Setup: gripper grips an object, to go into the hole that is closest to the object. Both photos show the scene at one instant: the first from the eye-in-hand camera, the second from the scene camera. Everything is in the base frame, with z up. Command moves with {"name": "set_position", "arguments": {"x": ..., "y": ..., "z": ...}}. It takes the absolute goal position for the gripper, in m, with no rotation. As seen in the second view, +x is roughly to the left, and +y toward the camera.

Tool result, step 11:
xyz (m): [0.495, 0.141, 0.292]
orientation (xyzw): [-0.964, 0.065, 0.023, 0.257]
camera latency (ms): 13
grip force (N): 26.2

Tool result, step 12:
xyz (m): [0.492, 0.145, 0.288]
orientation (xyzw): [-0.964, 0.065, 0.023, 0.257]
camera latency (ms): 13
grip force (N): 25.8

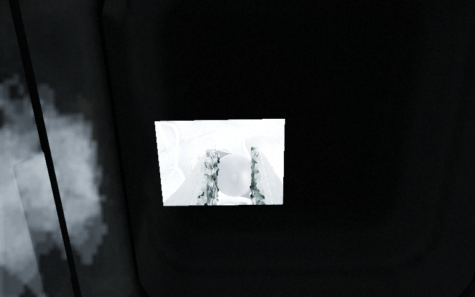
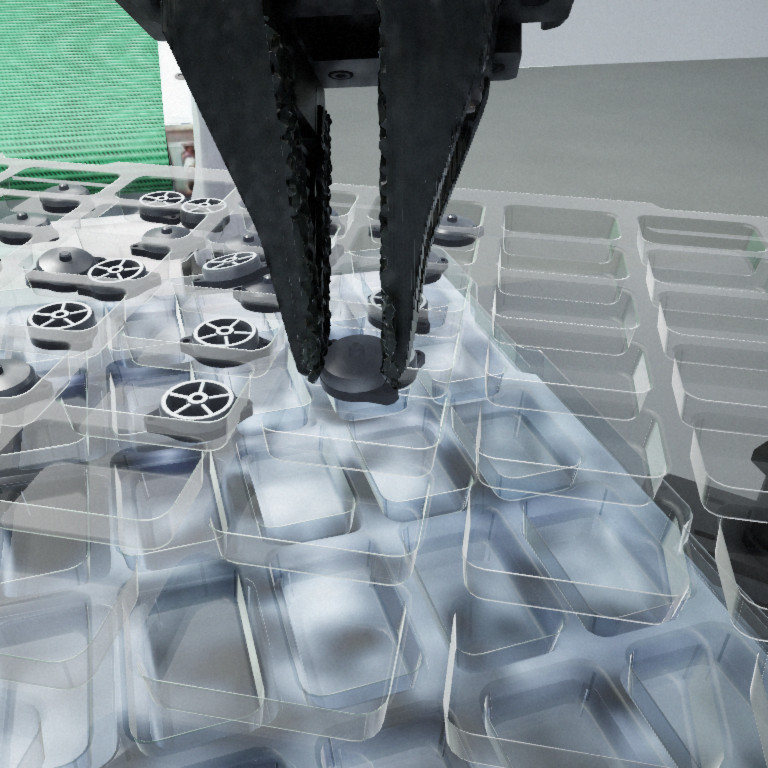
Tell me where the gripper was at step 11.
[0.495, 0.141, 0.292]

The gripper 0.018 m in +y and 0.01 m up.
{"name": "set_position", "arguments": {"x": 0.492, "y": 0.163, "z": 0.298}}

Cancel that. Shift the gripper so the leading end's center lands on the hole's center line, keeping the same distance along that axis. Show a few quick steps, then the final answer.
Now at [0.492, 0.145, 0.288]
Move by [0.001, 0.004, 0.000]
x: 0.492 + 0.001 = 0.493
y: 0.145 + 0.004 = 0.149
z: 0.288 + 0.000 = 0.288
Final answer: {"name": "set_position", "arguments": {"x": 0.493, "y": 0.149, "z": 0.288}}
